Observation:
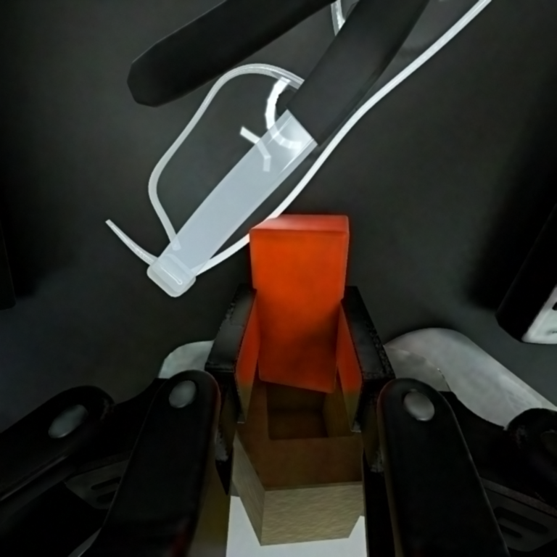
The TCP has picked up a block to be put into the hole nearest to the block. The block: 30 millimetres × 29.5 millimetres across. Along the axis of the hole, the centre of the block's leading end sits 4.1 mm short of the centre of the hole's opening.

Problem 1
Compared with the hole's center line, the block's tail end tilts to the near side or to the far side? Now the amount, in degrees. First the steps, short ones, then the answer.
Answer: If it were straight, the block would be seen about 44° from end-on
It's seen about 48° from end-on
Its tail end leans 48 - 44 = 4° to the far side, so its leading end points to the near side
=> 4° to the far side
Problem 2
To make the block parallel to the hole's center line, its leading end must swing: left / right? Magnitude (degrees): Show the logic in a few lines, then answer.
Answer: Leading end at (301, 361)
50 mm back along its center line: (303, 252)
If it were straight, that would be at (317, 256)
The difference has a component of 14.6 px left
At about 2.86 px/mm, that's 14.6 / 2.86 = 5.1 mm
Its tail end leans asin(5.1 / 50) = 6° that way, so its leading end points right
=> 6° left
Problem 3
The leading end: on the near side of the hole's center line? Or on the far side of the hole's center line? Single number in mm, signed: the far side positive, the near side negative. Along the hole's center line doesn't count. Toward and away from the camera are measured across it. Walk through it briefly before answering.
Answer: Leading end at (301, 361), hole at (305, 397)
Gap along the axis ≈ 4.1 mm
Pushed straight in, it lands at (300, 368)
Its miss has a component of 27.3 px to the far side
Scale that way ≈ 1.95 px/mm
Offset = 27.3 / 1.95 = 14.0 mm
=> 14.0
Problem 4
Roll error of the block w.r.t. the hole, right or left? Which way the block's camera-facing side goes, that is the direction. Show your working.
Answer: Across its leading end, its midline runs from (269, 356) to (335, 366)
Matched to the hole, that would run from (267, 363) to (334, 358)
So it's rolled about 19° left
=> left
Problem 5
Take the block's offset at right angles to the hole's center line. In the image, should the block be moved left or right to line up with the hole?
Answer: Right
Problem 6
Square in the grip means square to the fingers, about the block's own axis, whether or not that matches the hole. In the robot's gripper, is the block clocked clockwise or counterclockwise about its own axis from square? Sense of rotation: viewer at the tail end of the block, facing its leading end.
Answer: clockwise
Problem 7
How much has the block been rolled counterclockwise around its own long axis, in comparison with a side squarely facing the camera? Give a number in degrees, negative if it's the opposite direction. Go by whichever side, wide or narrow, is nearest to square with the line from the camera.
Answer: -9
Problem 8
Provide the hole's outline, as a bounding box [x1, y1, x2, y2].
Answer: [265, 365, 356, 440]
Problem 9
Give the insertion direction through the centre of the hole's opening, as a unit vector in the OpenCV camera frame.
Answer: [-0.07, 0.88, 0.46]
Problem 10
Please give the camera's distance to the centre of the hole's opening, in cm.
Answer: 10.7 cm
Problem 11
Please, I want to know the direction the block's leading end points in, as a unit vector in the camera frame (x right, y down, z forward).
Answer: [0.02, 0.92, 0.40]
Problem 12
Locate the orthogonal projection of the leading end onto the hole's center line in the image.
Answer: (306, 390)
